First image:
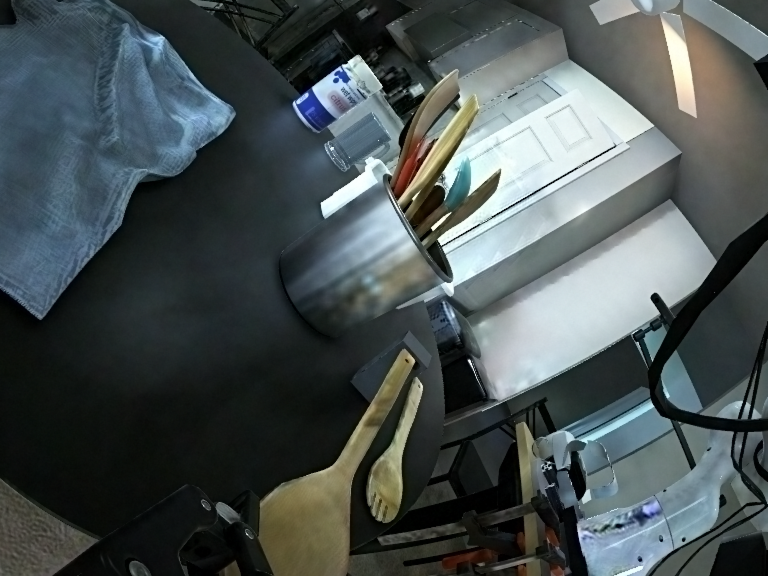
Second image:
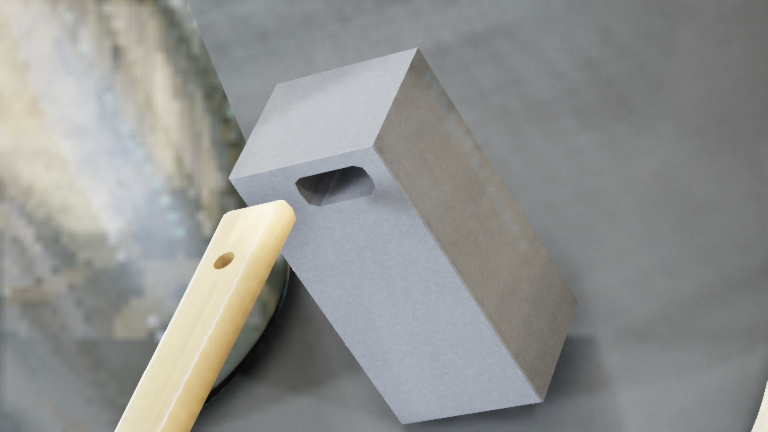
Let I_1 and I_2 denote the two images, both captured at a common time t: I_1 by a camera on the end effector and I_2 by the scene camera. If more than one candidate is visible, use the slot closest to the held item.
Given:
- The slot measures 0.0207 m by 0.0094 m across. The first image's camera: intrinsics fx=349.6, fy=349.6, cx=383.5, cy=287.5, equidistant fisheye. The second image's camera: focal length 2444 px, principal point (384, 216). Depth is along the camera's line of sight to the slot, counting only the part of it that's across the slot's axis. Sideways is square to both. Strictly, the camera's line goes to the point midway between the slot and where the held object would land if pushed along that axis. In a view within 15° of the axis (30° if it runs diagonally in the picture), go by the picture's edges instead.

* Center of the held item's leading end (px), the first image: (408, 355)
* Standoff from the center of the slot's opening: 14.0 mm
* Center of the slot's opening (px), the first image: (412, 362)
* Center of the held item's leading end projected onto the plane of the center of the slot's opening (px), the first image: (410, 351)
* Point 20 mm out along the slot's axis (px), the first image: (409, 369)
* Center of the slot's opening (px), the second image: (335, 186)
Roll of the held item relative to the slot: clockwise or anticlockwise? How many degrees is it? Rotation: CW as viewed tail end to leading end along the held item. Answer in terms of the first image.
0.4° anticlockwise
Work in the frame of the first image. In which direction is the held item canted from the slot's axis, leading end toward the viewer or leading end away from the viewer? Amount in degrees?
0.6° away
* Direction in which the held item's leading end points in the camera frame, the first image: [0.25, -0.18, 0.95]
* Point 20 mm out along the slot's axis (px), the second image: (308, 243)
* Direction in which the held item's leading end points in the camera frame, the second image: [0.31, -0.67, 0.68]
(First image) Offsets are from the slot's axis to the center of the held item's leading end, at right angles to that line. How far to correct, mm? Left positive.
-7.3 mm
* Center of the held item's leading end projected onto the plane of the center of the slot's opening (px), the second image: (281, 173)
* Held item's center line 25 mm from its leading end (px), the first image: (403, 364)
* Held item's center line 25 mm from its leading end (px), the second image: (224, 286)
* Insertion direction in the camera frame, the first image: [0.25, -0.19, 0.95]
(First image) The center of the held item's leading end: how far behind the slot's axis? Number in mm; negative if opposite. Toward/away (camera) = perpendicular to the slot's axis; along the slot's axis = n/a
-11.3
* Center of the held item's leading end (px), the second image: (262, 212)
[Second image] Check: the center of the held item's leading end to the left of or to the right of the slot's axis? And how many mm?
12.9 mm left
